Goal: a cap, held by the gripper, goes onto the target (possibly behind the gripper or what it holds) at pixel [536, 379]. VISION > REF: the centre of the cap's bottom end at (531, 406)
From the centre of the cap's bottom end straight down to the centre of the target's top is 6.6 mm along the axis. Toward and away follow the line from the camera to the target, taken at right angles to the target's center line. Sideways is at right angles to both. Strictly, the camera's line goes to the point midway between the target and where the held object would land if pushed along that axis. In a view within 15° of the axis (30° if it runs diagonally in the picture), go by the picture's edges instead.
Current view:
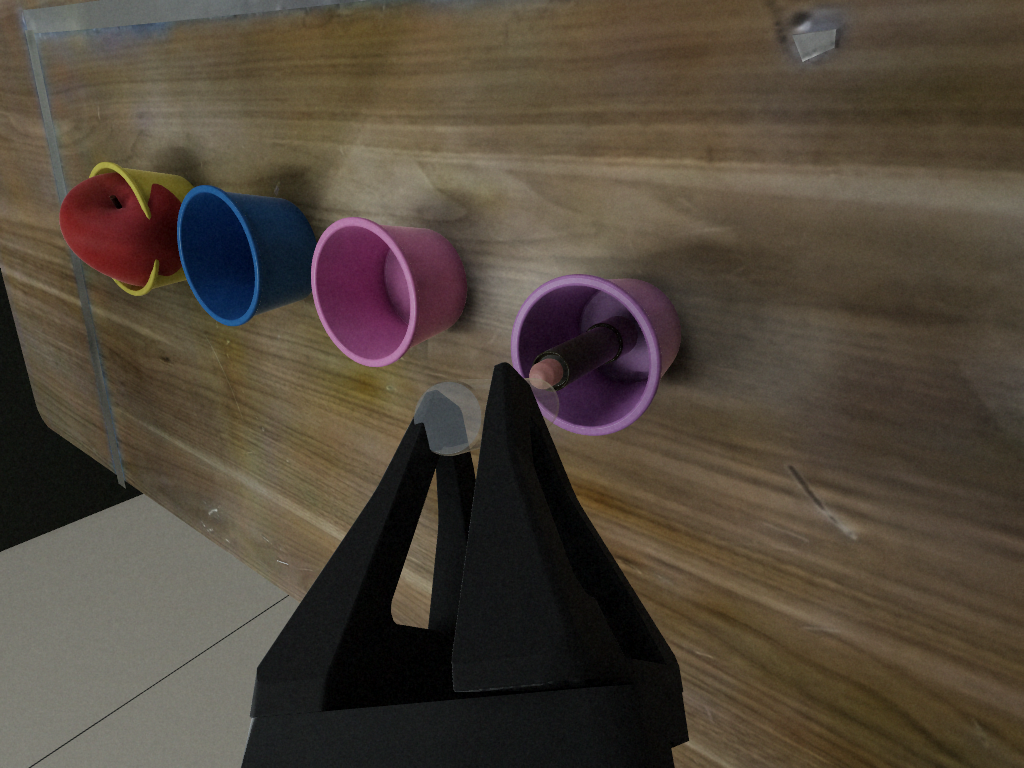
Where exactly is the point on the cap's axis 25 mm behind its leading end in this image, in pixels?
(503, 409)

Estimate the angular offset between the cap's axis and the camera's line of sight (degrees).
20

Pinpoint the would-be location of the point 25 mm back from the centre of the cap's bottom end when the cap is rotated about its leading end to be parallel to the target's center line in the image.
(489, 431)

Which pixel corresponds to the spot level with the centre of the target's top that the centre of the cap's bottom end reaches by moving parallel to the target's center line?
(540, 400)

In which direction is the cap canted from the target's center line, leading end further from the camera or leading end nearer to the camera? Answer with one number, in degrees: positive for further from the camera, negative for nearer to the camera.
18

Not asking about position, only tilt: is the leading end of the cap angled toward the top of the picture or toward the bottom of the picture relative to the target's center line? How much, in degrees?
8° down

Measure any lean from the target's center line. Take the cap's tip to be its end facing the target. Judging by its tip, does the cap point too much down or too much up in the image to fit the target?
down
